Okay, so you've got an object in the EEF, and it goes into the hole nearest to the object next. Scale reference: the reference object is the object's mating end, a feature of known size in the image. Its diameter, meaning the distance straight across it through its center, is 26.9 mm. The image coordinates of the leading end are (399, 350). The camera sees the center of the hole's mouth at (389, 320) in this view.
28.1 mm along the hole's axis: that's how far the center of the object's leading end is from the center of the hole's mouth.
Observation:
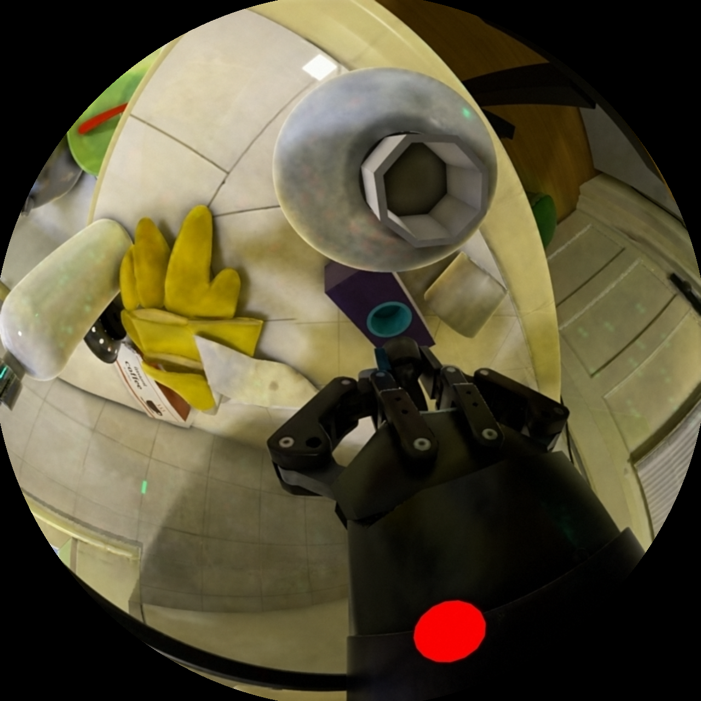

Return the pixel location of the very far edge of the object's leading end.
(403, 363)
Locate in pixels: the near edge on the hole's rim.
(385, 306)
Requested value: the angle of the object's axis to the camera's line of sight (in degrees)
42.3 degrees
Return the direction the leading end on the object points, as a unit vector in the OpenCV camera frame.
[-0.03, -0.65, 0.76]
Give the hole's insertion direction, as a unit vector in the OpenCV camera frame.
[-0.09, -0.72, 0.68]
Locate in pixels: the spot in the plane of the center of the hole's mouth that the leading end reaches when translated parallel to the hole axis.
(391, 324)
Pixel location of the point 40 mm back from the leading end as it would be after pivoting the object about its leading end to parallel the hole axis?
(412, 398)
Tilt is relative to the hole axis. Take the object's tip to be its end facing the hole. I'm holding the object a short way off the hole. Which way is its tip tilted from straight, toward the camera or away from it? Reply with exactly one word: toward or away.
away
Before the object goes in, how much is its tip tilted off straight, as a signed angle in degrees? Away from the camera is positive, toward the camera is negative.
+6.9°
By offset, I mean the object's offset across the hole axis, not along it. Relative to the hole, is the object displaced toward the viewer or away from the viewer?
Away from the viewer
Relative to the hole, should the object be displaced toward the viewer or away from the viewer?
Toward the viewer
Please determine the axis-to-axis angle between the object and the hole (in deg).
7.0 degrees
